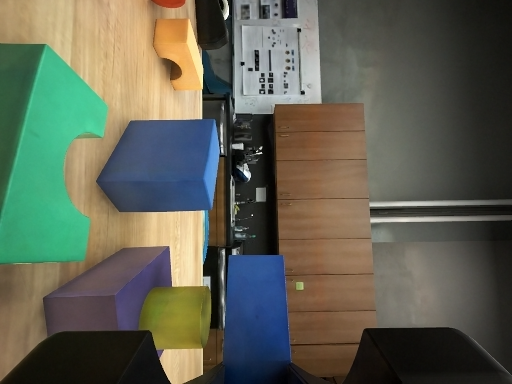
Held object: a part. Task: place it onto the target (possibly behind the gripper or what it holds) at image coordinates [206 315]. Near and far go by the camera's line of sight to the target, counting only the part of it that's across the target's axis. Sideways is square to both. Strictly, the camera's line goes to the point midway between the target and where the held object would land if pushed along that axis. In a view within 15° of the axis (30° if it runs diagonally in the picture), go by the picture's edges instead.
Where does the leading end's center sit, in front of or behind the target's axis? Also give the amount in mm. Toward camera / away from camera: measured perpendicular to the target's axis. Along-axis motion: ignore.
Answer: Can't tell exactly from this view: somewhere between 3.0 mm in front and 12.0 mm behind. A closer look or another angle would help.

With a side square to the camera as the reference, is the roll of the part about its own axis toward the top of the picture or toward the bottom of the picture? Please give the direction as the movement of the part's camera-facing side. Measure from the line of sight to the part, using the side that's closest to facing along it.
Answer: up

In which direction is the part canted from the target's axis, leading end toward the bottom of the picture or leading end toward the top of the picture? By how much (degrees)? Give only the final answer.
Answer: 1.0 degrees up
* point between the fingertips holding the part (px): (254, 368)
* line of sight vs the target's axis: 79.1 degrees
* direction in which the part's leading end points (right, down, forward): [-1.00, 0.00, -0.01]
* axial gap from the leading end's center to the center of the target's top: 16.0 mm
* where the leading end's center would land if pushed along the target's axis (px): (207, 324)
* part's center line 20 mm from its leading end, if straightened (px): (258, 322)
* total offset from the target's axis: 7.8 mm
